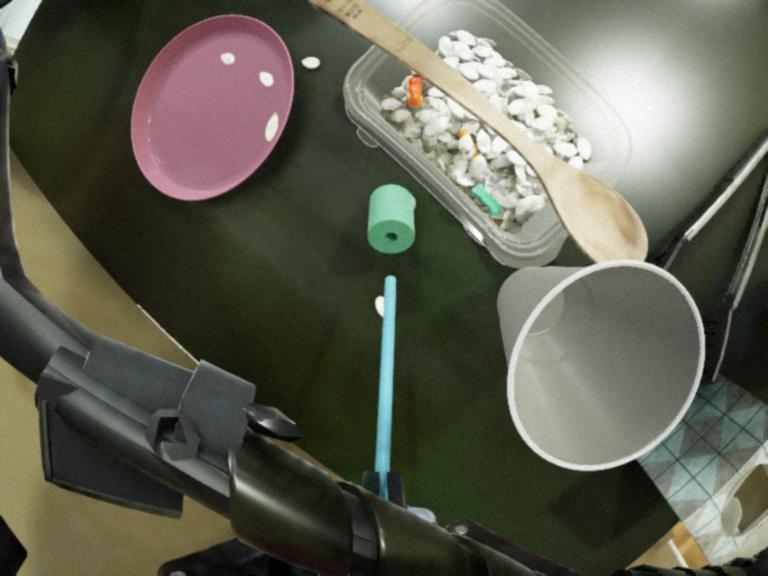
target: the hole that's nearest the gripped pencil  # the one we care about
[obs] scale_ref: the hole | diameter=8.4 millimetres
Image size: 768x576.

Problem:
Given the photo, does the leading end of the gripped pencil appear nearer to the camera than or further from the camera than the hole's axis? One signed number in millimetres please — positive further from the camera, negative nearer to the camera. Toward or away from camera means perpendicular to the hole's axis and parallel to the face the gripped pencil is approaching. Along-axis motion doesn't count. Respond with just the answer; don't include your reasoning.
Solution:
6.1
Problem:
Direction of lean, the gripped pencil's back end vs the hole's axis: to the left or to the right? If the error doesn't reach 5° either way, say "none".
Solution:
none
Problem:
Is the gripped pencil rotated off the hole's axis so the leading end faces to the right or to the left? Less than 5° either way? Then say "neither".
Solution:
neither
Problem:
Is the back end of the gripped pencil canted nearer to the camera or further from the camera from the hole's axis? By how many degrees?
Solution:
further, 1°
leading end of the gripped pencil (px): [390, 278]
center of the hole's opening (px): [391, 237]
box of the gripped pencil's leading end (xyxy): [385, 274, 396, 281]
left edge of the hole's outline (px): [384, 237]
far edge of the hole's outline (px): [391, 241]
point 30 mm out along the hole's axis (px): [390, 271]
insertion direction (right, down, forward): [0.02, -0.77, 0.63]
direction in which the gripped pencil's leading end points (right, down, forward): [0.04, -0.78, 0.62]
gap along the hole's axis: 30.5 mm
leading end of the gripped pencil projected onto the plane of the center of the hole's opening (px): [391, 244]
